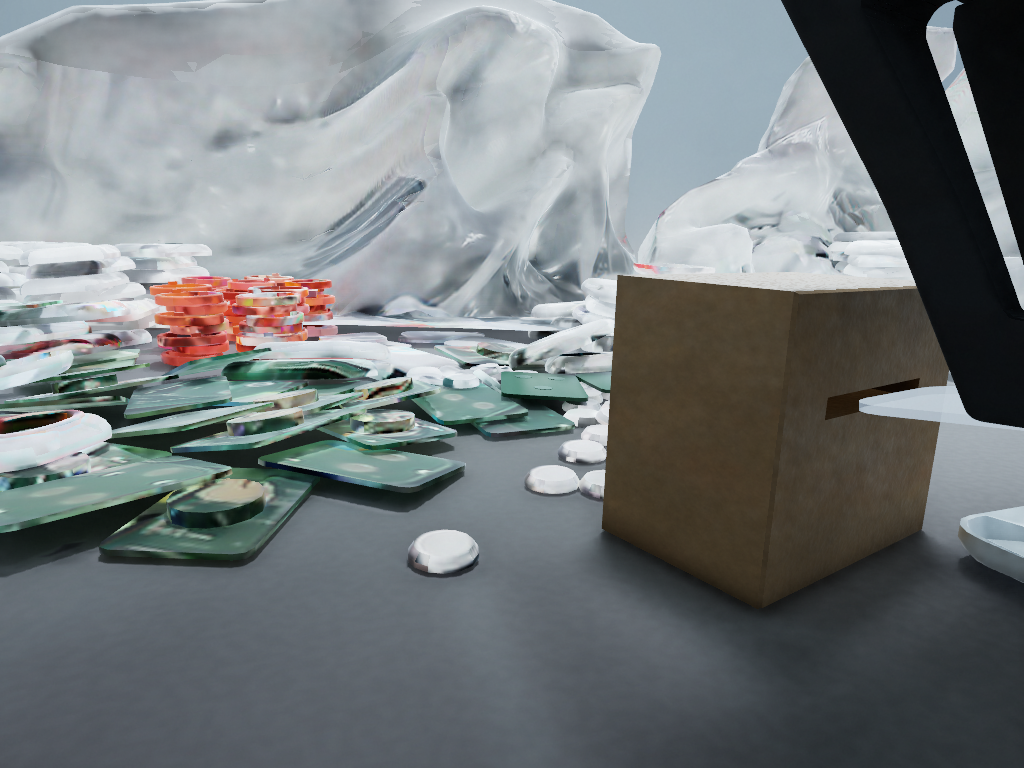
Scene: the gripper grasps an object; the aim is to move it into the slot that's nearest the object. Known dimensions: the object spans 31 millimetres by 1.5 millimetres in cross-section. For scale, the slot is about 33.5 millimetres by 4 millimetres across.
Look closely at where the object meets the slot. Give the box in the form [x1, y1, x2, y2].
[800, 310, 1010, 520]
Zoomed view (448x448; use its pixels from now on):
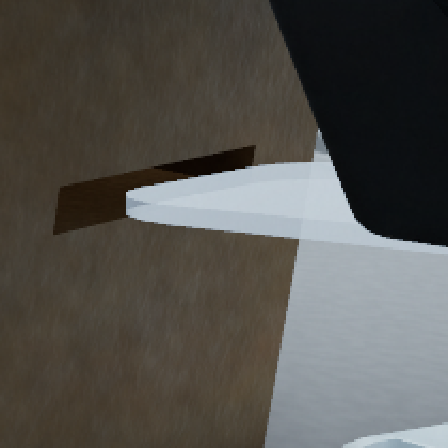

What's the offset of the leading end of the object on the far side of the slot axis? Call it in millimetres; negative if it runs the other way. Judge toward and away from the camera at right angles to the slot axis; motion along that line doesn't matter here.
3.2

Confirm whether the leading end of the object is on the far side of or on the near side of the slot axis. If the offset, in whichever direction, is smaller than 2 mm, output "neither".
far side

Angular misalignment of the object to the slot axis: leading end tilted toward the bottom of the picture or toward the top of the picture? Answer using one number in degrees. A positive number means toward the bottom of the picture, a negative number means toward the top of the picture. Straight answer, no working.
7

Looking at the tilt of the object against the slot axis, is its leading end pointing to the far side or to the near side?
far side

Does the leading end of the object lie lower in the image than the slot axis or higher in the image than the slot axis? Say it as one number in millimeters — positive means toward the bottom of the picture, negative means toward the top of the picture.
-0.7

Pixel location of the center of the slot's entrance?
(161, 186)

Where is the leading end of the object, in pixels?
(198, 185)

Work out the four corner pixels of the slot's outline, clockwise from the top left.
(59, 187), (255, 144), (248, 186), (52, 235)

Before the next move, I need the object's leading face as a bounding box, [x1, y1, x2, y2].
[109, 161, 279, 211]

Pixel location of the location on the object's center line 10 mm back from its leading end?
(321, 195)

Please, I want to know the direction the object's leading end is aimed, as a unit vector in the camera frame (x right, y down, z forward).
[-0.51, -0.06, 0.86]

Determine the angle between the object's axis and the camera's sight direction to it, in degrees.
60 degrees

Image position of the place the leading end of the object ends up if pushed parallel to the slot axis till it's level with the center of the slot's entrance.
(180, 181)

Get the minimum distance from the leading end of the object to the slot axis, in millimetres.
3.3 mm
